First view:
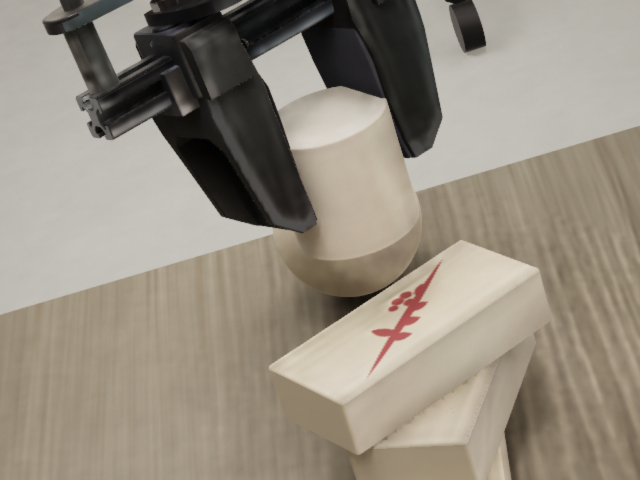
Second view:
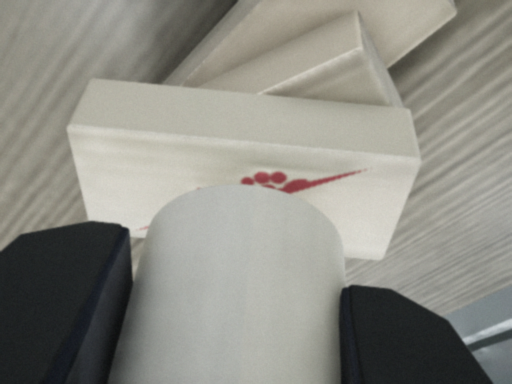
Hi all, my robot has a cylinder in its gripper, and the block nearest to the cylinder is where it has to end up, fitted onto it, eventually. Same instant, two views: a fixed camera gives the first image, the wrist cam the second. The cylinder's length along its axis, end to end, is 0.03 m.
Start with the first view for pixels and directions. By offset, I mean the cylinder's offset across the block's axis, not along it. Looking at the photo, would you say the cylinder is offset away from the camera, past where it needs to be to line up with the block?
Yes
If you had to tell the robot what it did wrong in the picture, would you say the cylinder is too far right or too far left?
I'd say it's too far left.
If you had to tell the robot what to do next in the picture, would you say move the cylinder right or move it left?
I'd say move it right.
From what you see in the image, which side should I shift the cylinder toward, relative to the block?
The right
